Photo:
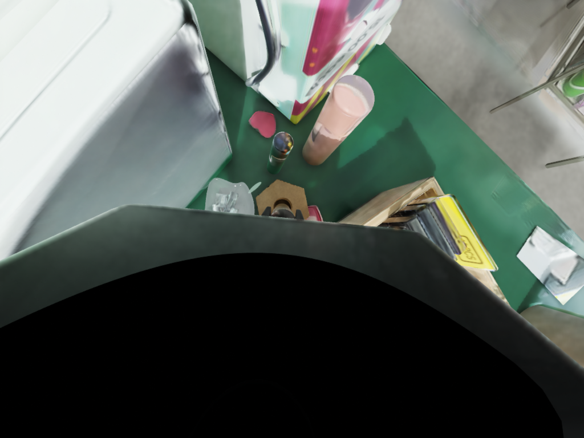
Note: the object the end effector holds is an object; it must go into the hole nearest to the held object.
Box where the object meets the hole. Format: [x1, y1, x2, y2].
[230, 170, 330, 270]
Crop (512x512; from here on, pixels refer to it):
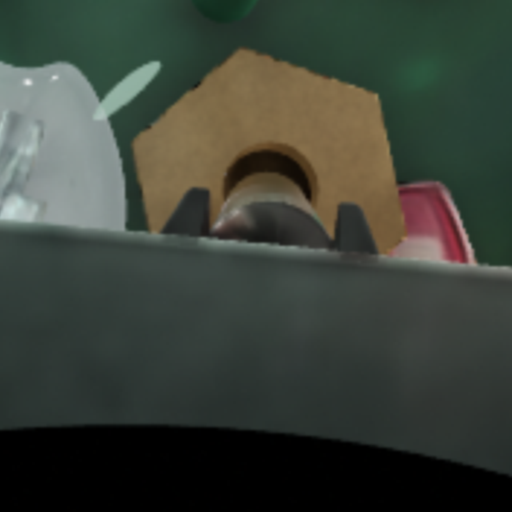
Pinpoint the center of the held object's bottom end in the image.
(266, 214)
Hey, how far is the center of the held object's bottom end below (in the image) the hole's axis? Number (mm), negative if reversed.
6.9
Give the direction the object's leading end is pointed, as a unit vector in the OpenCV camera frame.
[-0.05, -0.12, 0.99]
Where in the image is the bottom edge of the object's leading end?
(266, 256)
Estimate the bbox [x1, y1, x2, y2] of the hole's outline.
[222, 142, 318, 238]
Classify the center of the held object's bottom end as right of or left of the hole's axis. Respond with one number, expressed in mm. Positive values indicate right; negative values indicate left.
-2.0
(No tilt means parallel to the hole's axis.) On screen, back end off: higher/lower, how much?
Lower, 8°
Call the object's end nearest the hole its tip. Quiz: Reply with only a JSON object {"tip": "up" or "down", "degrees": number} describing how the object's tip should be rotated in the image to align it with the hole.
{"tip": "down", "degrees": 8}
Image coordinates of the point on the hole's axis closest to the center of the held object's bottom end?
(275, 185)
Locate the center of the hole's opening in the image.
(270, 190)
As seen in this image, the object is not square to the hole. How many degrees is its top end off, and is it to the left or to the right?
4 degrees, to the left
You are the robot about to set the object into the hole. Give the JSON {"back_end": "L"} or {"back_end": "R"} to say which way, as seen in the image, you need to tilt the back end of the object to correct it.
{"back_end": "R"}
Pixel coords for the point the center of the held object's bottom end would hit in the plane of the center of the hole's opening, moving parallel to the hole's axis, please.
(262, 217)
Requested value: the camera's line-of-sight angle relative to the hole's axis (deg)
6
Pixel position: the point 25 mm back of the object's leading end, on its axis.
(267, 224)
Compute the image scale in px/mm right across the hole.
4.0
